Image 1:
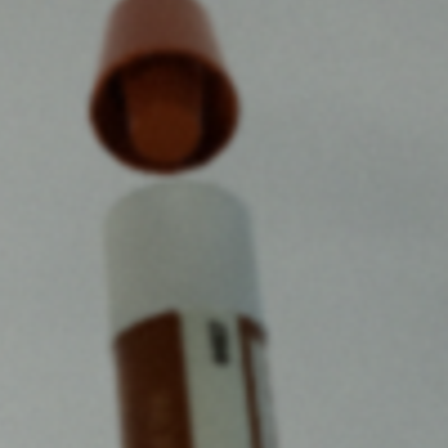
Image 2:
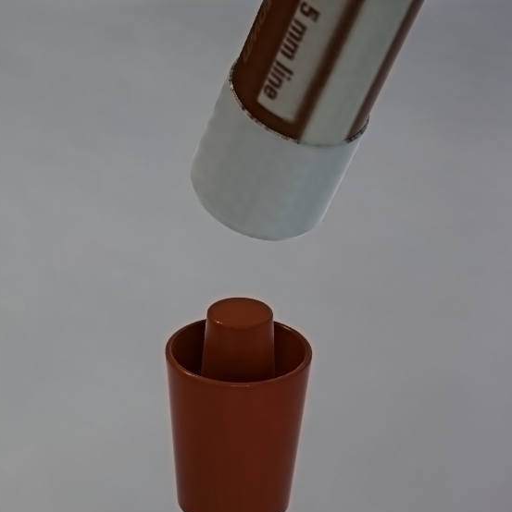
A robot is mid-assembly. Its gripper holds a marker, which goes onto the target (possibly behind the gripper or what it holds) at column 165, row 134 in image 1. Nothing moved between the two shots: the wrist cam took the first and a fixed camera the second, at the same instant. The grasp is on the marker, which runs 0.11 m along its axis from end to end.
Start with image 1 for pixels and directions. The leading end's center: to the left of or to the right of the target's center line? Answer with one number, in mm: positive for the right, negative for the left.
0.6

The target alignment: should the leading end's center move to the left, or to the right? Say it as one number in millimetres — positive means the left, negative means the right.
0.6

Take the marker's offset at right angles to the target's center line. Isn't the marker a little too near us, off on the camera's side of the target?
No

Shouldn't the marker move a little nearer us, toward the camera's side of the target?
Yes

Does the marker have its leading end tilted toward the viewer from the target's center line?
yes

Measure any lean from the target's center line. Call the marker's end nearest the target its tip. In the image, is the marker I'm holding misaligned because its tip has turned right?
No
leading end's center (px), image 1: [175, 220]
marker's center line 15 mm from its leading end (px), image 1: [187, 333]
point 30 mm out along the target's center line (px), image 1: [173, 272]
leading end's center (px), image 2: [255, 192]
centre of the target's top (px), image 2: [240, 311]
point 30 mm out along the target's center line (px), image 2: [246, 92]
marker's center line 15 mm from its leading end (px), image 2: [294, 104]
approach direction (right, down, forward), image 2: [-0.01, 0.88, 0.47]
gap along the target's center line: 17.1 mm
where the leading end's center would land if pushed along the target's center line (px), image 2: [251, 315]
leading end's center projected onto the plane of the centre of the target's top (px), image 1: [171, 146]
